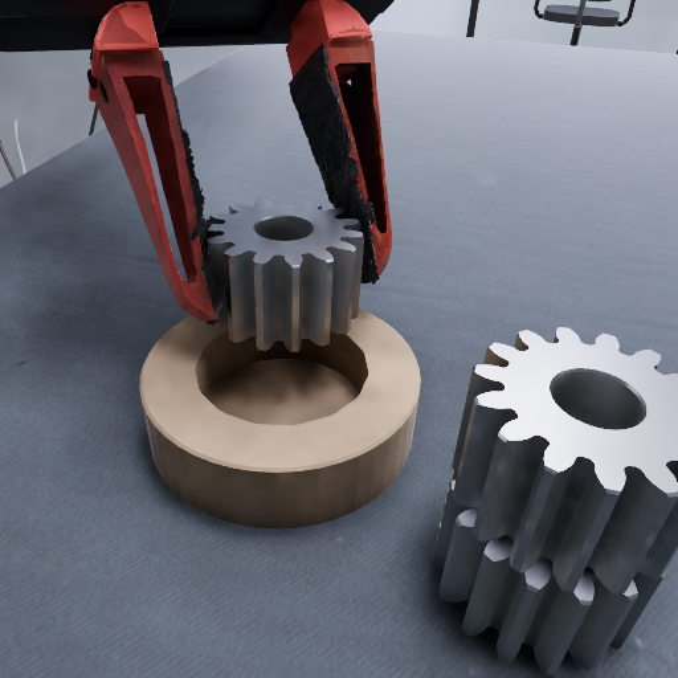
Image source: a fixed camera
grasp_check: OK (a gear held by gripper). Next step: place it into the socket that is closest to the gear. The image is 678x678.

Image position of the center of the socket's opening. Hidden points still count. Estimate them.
(282, 365)
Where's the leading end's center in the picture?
(284, 309)
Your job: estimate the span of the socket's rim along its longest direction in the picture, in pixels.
171 px
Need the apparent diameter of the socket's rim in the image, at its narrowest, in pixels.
107 px
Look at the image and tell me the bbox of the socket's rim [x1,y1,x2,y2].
[196, 317, 367, 424]
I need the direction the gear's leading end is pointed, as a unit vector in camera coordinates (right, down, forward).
[-0.05, 0.82, 0.57]
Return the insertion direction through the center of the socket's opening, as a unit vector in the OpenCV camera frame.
[-0.04, 0.81, 0.59]
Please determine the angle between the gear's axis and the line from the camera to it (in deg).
58°
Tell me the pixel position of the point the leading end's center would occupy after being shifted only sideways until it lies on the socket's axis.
(282, 353)
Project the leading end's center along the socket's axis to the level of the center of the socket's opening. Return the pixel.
(284, 320)
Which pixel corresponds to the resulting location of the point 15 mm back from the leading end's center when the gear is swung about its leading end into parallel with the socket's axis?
(283, 262)
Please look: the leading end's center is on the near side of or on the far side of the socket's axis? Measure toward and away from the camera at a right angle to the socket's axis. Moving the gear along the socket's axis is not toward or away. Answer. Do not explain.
far side
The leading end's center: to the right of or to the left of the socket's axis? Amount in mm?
right, 0.6 mm
